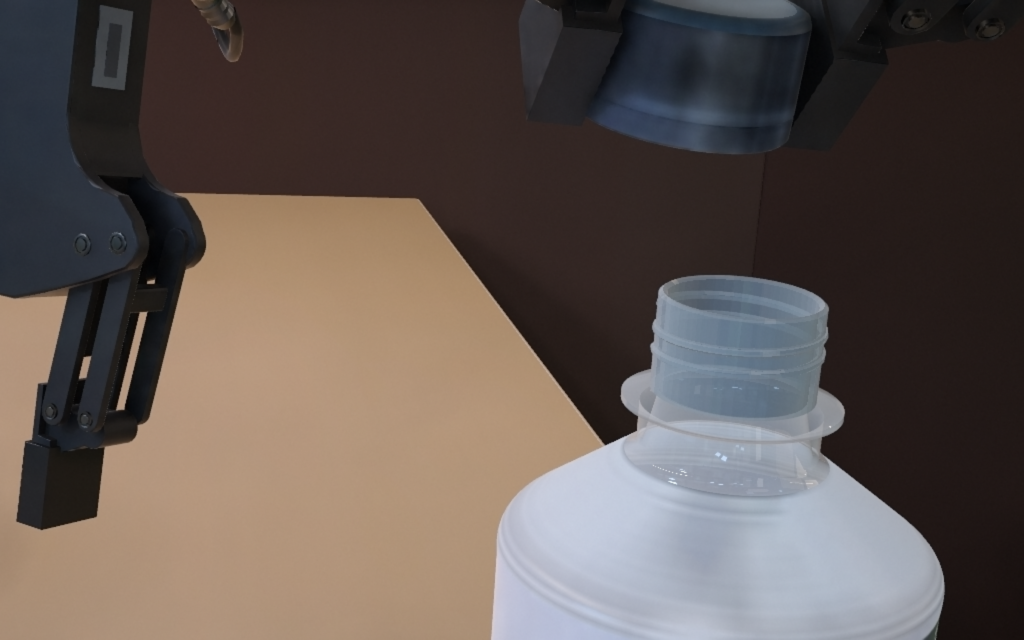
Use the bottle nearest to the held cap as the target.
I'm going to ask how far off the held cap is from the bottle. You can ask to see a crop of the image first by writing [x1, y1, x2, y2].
[430, 0, 1000, 570]
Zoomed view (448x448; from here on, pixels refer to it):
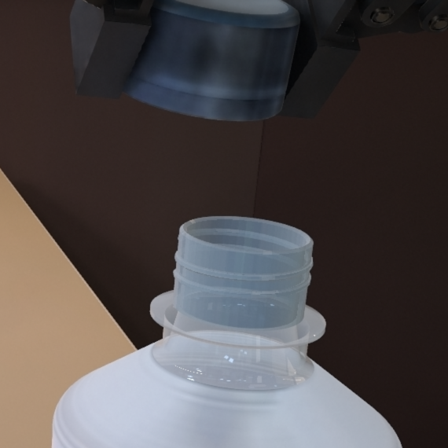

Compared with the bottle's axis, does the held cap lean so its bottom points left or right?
left

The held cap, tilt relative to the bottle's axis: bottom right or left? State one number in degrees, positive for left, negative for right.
6

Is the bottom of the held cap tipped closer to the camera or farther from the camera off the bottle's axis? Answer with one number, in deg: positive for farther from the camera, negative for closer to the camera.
7

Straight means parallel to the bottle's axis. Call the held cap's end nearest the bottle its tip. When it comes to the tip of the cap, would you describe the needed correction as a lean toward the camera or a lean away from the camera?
Toward

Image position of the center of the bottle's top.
[246, 232]

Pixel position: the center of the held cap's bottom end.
[196, 93]

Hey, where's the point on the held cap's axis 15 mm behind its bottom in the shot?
[212, 10]

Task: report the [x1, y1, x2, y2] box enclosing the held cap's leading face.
[111, 68, 281, 122]

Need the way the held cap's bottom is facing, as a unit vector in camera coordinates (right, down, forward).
[-0.15, 0.91, 0.40]

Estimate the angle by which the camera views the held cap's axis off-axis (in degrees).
75°

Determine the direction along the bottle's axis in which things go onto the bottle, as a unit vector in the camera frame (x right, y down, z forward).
[-0.06, 0.96, 0.28]

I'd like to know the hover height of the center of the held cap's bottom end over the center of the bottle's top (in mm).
25.0 mm

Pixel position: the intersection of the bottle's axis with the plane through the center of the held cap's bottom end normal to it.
[261, 98]

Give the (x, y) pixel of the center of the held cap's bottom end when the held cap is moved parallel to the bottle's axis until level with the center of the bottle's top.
[183, 228]

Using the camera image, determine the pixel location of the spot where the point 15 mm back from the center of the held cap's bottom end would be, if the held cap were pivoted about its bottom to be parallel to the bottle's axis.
[204, 8]
